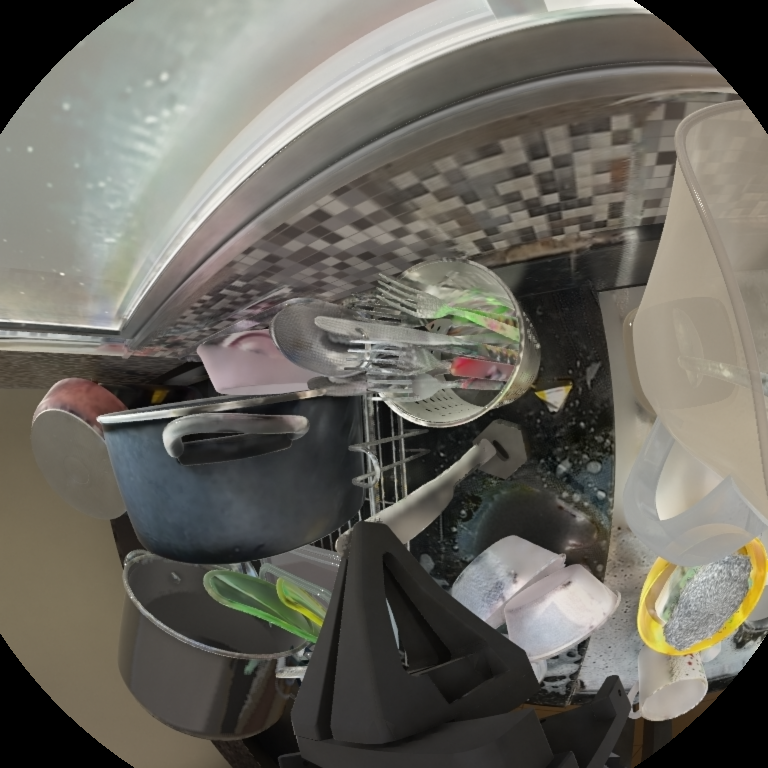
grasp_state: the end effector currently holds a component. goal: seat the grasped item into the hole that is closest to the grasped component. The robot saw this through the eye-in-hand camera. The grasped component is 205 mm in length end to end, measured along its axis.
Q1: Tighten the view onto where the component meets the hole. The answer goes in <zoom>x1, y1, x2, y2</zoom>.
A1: <zoom>440, 400, 540, 500</zoom>
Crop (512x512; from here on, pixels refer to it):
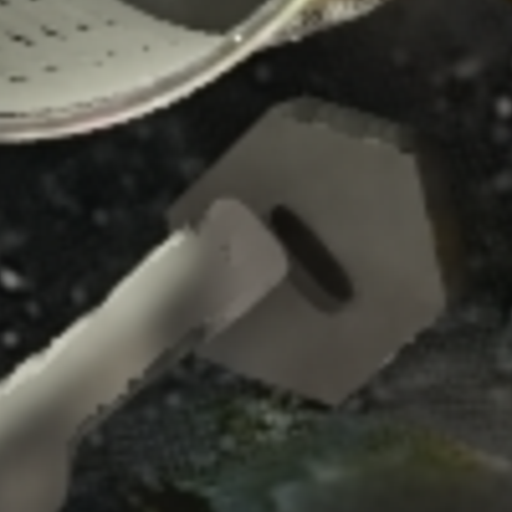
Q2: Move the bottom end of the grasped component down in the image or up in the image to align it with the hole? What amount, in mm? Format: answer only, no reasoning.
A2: down, 7.2 mm
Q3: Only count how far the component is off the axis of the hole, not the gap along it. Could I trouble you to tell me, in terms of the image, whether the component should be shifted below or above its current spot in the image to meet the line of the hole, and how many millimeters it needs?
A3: Below, 7.2 mm
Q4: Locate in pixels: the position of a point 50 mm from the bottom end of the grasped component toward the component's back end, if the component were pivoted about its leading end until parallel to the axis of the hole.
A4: (175, 282)
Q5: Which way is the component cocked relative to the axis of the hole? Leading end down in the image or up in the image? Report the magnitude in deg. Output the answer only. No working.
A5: up, 3°
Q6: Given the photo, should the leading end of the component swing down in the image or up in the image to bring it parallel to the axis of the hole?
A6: down
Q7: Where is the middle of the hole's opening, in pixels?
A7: (304, 259)
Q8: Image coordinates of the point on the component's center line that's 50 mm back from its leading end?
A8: (184, 297)
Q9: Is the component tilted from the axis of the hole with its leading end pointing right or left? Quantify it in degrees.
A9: left, 2°
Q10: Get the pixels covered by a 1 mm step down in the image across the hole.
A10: 5.4
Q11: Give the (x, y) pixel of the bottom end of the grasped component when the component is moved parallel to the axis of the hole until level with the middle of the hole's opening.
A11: (275, 219)
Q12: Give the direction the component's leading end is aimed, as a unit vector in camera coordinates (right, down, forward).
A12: [0.53, -0.03, 0.85]
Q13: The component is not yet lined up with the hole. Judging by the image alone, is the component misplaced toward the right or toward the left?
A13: Toward the left
